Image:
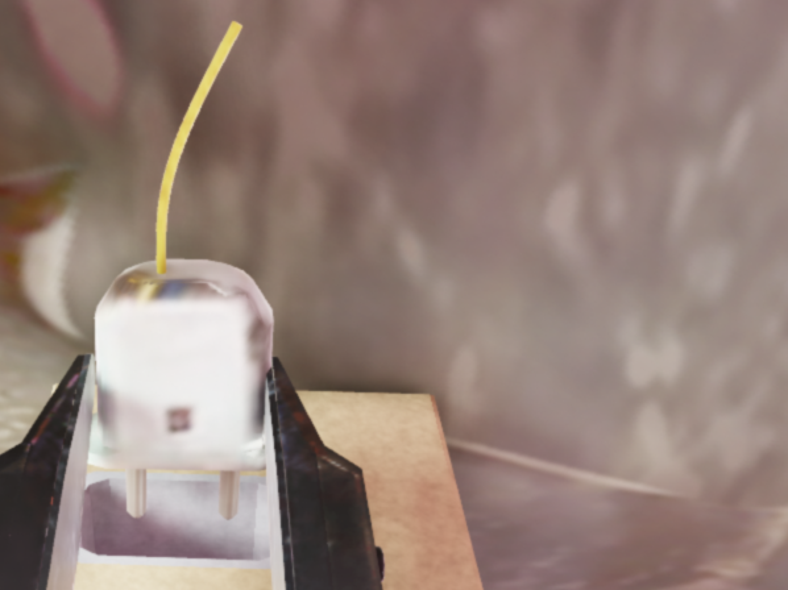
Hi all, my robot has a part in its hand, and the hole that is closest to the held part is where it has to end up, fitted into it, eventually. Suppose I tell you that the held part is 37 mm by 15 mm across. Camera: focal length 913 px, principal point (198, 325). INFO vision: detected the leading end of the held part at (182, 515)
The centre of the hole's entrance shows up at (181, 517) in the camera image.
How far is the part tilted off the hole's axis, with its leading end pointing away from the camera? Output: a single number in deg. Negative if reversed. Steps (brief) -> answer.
If it were straight, the part would be seen about 41° from end-on
It's seen about 49° from end-on
Its tail end leans 49 - 41 = 8° further from the camera, so its leading end points nearer to the camera
Answer: -8
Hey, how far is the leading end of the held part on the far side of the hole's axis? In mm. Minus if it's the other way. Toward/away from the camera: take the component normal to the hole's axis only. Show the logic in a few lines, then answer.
Leading end at (182, 515), hole at (181, 517)
Gap along the axis ≈ 1.2 mm
Pushed straight in, it lands at (182, 519)
Its miss has a component of 2.2 px nearer to the camera
Scale that way ≈ 3.99 px/mm
Offset = 2.2 / 3.99 = 0.6 mm
Answer: -0.6
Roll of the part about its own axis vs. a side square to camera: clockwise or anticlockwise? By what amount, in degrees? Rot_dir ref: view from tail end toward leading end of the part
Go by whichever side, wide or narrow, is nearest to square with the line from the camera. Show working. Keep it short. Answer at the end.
Across its leading end, its midline runs from (128, 514) to (237, 516)
Square to the camera, that would run from (128, 515) to (237, 515)
So it's rolled about 1° clockwise
Answer: 1 degree clockwise
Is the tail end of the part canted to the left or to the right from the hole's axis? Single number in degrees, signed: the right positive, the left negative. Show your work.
Leading end at (182, 515)
50 mm back along its center line: (184, 284)
If it were straight, that would be at (181, 307)
The difference has a component of 3.2 px to the right
At about 6.12 px/mm, that's 3.2 / 6.12 = 0.5 mm
Its tail end leans asin(0.5 / 50) = 1° that way, so its leading end points to the left
Answer: 1
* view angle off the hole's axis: 41 degrees
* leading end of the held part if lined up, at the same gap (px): (181, 513)
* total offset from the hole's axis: 0.6 mm
